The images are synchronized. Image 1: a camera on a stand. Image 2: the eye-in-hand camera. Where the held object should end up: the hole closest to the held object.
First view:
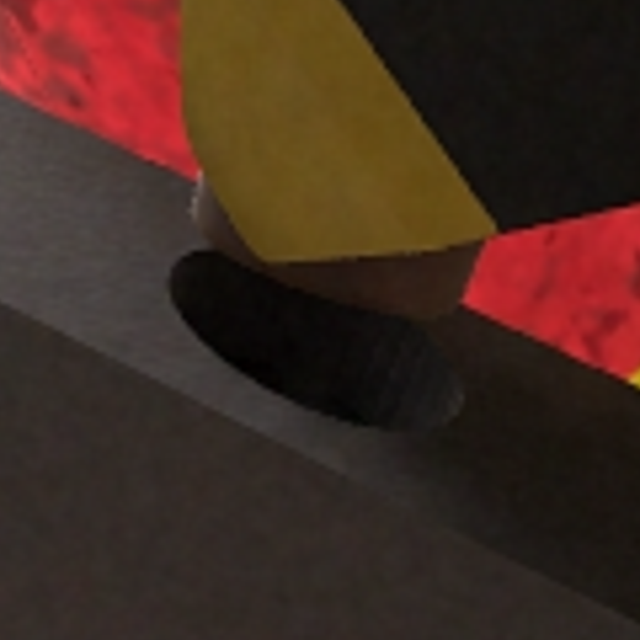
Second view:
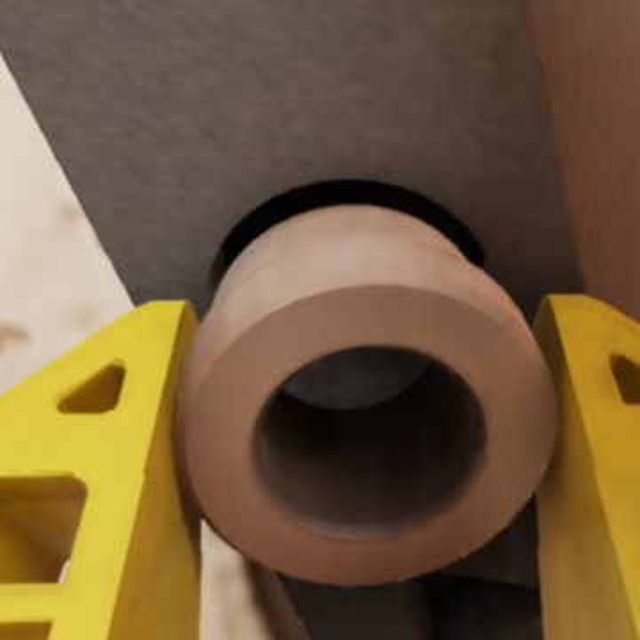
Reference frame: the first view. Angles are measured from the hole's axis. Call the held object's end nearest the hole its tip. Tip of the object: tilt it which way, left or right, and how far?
5° to the left

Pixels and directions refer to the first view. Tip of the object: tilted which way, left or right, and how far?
5° to the right

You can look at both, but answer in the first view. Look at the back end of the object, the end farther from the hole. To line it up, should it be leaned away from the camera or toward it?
Toward it

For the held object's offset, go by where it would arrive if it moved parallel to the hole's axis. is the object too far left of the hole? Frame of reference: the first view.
yes

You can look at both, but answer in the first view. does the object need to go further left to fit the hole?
no
